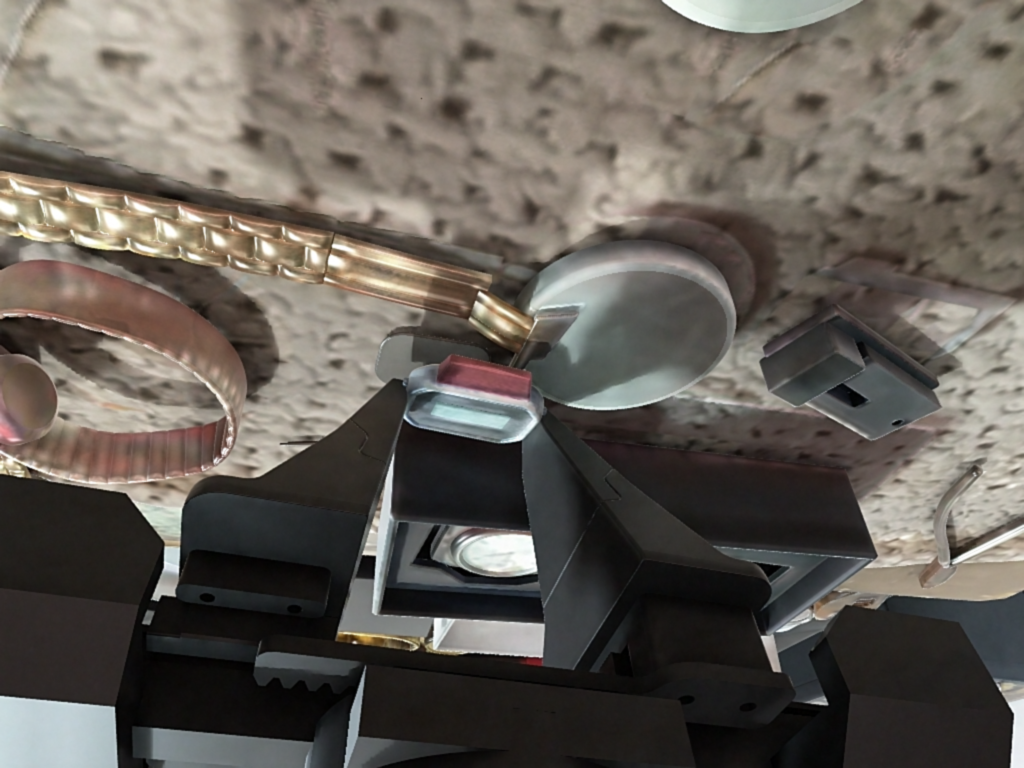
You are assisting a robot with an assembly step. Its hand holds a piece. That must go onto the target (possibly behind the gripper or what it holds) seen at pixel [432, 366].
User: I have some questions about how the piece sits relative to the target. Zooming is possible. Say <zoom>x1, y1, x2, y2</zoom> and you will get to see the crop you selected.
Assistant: <zoom>320, 190, 680, 550</zoom>
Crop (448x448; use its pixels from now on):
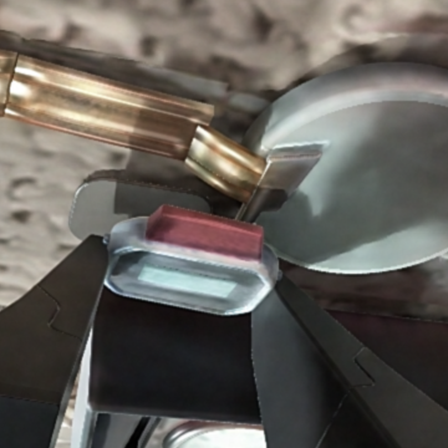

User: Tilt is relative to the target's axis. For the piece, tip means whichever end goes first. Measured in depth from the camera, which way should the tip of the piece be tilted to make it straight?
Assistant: Away from the camera

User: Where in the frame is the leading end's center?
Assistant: (190,252)

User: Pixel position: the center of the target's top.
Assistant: (140,219)

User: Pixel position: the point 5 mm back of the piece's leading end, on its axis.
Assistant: (187,273)

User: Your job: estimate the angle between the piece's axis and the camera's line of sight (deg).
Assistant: 65

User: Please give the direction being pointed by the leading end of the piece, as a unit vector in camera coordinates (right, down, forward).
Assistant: [0.09, -0.89, 0.44]

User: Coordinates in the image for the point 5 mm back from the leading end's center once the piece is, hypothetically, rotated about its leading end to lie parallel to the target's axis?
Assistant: (190,271)

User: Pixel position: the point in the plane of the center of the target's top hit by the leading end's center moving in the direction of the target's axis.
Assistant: (189,214)

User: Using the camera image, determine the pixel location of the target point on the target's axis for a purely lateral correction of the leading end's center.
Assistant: (139,257)
